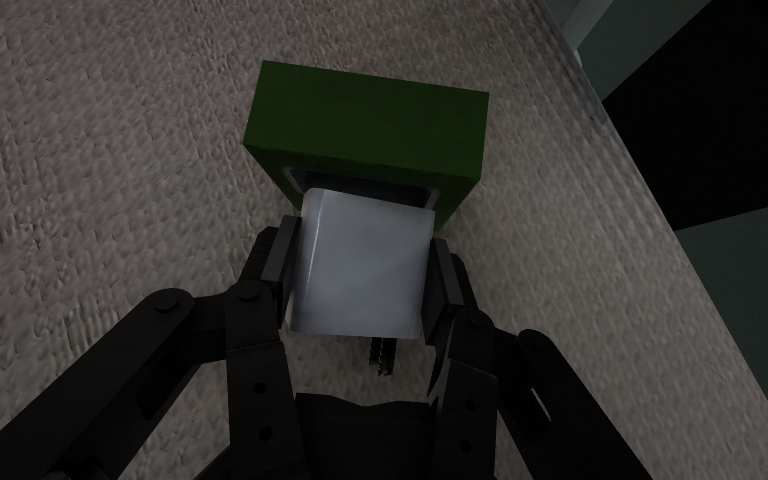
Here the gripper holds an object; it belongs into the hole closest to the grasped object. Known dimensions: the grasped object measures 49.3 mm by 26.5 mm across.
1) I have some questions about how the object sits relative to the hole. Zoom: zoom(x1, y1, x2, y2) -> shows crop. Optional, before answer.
zoom(200, 120, 510, 430)
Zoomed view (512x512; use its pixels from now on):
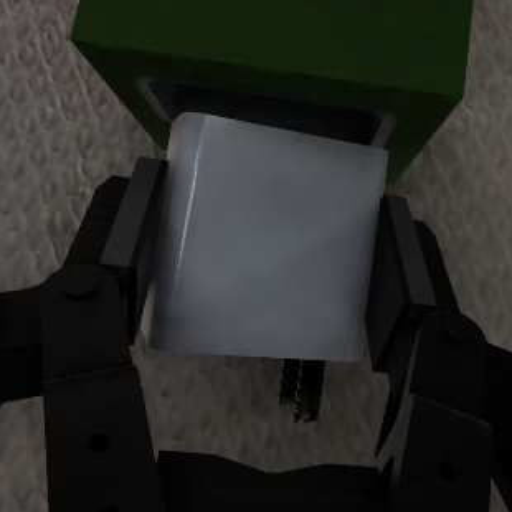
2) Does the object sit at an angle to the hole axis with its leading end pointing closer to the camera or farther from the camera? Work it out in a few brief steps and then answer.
If it were straight, the object would be seen about 73° from end-on
It's seen about 82° from end-on
Its back end leans 82 - 73 = 9° farther from the camera, so its leading end points closer to the camera
Final answer: closer
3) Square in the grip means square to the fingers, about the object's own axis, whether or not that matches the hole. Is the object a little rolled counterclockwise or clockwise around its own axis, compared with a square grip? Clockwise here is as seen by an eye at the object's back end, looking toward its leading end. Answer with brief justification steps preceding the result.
Across its leading end, its midline runs from [176, 118] to [370, 155]
Square in the fingers, that would run from [175, 121] to [377, 153]
So it's rolled about 11° clockwise
Final answer: clockwise
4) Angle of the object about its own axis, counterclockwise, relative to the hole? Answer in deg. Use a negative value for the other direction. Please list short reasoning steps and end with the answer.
Across its leading end, its midline runs from [176, 118] to [370, 155]
Matched to the hole, that would run from [178, 123] to [380, 151]
So it's rolled about 20° clockwise
Final answer: -20
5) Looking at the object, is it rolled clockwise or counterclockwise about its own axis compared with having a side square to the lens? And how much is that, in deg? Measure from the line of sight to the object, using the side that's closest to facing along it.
16° clockwise
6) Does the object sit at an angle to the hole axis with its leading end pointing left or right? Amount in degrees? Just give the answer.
1° left
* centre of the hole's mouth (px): [267, 119]
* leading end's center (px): [279, 137]
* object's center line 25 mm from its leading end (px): [264, 240]
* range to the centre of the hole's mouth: 14.0 cm
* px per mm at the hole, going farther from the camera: 1.3
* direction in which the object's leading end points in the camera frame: [0.14, -0.99, 0.05]
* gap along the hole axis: 4.2 mm
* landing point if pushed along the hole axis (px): [281, 121]
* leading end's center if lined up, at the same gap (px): [264, 135]
